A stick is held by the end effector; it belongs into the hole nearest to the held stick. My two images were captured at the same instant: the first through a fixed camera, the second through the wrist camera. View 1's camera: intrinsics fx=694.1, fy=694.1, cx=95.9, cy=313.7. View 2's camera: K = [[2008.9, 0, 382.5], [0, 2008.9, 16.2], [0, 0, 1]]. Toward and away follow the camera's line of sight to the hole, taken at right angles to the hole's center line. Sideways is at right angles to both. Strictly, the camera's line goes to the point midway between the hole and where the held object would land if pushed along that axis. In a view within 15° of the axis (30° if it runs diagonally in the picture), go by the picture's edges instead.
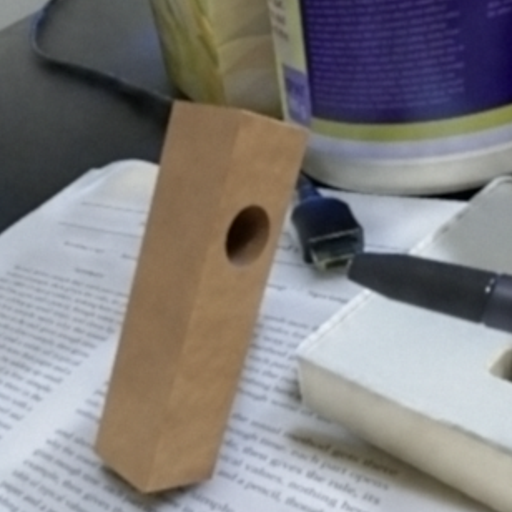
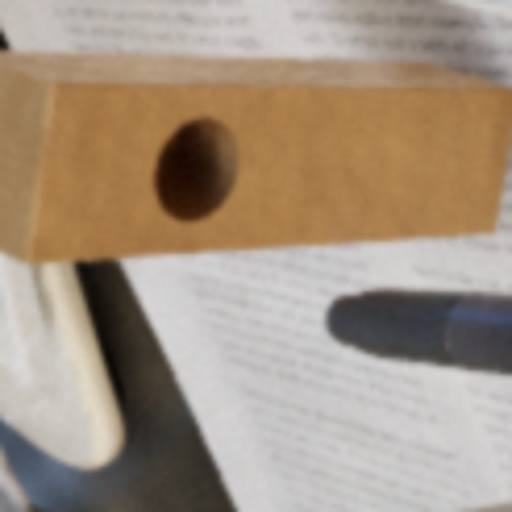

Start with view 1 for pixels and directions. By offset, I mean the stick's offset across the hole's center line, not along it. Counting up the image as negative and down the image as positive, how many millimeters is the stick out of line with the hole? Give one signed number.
-0.6 mm

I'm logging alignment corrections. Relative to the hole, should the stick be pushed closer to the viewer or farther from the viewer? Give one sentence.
It should be pushed farther from the viewer.

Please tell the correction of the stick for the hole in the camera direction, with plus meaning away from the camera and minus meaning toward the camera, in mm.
+10.0 mm

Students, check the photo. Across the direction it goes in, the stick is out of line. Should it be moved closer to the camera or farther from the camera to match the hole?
Farther

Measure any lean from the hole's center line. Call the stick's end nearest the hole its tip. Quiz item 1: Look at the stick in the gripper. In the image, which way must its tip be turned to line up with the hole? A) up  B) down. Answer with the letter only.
A

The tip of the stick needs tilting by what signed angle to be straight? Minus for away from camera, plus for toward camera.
-13.5°

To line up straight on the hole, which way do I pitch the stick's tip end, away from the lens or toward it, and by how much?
Away from the lens, 13.5°

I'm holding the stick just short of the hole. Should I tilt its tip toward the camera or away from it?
Away from the camera.
